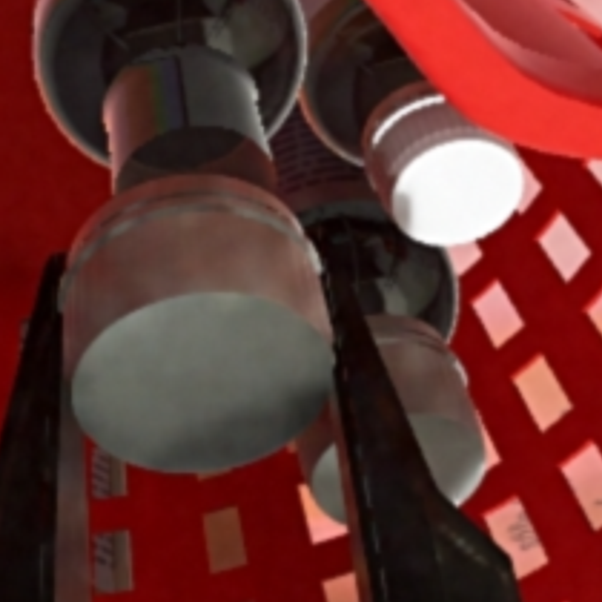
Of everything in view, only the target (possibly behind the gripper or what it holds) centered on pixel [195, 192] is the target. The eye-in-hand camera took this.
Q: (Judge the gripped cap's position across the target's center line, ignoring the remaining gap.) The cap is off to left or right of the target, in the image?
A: Left

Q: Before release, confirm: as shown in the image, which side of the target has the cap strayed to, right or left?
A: Left
